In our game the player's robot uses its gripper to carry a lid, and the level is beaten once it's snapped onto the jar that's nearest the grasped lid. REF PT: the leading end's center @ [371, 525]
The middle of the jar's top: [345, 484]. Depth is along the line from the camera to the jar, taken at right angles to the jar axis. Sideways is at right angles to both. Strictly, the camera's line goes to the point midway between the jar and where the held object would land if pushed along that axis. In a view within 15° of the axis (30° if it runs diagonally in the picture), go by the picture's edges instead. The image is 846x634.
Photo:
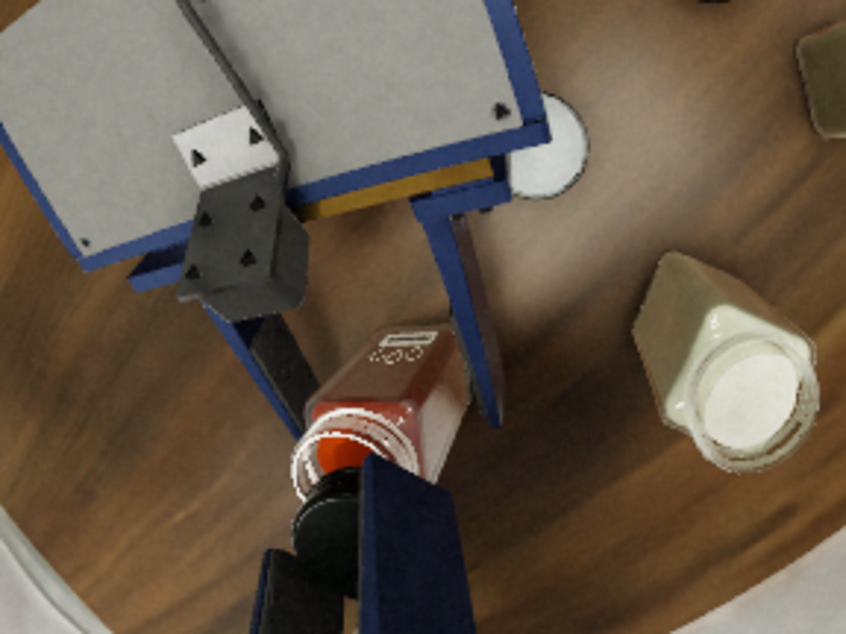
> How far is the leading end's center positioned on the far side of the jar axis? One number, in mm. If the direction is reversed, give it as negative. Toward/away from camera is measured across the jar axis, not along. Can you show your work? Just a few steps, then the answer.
Leading end at [371, 525], jar at [345, 484]
Gap along the axis ≈ 8.0 mm
Pushed straight on, it lands at [379, 510]
Its miss has a component of 4.7 px to the far side
Scale that way ≈ 2.6 px/mm
Offset = 4.7 / 2.6 = 1.8 mm
Answer: +1.8
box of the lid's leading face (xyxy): [304, 465, 442, 578]
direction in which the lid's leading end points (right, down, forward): [0.35, -0.31, 0.88]
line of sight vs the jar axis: 39 degrees
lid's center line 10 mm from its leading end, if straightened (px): [359, 545]
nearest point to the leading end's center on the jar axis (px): [335, 498]
